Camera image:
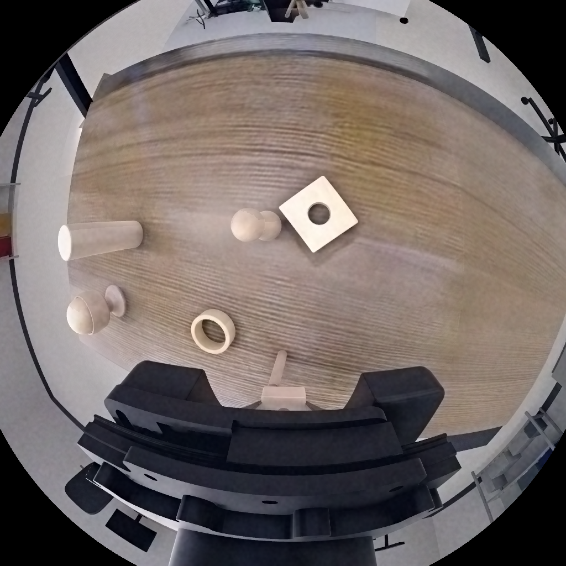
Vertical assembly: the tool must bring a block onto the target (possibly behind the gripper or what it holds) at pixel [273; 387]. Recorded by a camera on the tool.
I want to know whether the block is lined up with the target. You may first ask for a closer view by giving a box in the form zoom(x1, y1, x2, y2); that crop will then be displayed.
zoom(250, 350, 350, 450)
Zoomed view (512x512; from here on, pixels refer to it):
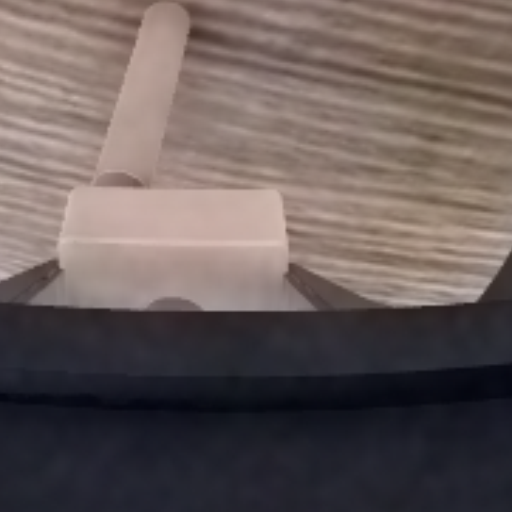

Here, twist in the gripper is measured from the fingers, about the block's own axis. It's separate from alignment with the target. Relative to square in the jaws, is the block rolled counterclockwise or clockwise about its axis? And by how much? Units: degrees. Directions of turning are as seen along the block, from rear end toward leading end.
0°

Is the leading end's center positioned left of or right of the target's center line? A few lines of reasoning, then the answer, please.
Leading end at (174, 270), target at (119, 193)
Gap along the axis ≈ 6.9 mm
Pushed straight on, it lands at (181, 239)
Its miss has a component of 71.3 px right
Scale that way ≈ 6.71 px/mm
Offset = 71.3 / 6.71 = 10.6 mm
Answer: Right

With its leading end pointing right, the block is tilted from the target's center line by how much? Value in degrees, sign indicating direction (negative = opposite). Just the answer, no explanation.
-4

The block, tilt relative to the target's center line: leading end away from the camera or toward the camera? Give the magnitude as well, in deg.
14° away

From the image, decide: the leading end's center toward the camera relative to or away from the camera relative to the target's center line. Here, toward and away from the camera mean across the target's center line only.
Away

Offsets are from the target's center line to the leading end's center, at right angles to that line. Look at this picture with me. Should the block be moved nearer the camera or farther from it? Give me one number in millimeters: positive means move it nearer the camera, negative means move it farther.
+6.7 mm
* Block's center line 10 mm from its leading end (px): (173, 307)
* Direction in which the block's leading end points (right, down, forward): [0.03, -0.02, 1.00]
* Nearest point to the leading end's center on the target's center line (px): (110, 223)
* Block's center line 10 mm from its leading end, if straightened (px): (164, 318)
